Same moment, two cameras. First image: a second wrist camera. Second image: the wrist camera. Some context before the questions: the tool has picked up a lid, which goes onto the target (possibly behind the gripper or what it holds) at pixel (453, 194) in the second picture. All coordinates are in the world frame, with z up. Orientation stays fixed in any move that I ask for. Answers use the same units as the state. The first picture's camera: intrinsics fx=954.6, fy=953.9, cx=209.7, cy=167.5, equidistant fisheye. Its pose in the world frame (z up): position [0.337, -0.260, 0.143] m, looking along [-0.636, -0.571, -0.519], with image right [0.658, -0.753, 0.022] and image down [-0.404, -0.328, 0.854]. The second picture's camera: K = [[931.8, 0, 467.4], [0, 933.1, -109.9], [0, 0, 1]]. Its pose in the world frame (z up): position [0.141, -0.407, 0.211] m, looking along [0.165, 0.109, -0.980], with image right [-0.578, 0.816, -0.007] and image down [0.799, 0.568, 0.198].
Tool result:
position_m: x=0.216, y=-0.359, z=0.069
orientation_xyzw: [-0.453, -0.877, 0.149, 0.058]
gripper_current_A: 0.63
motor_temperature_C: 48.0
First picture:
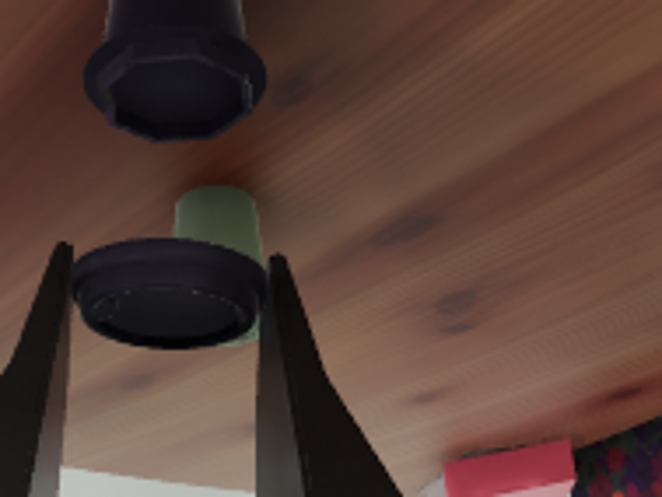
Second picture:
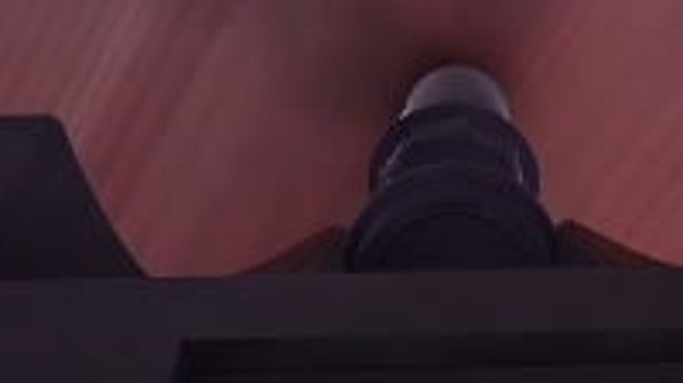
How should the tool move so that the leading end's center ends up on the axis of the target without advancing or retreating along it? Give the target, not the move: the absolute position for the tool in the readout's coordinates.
x=0.222, y=-0.355, z=0.069
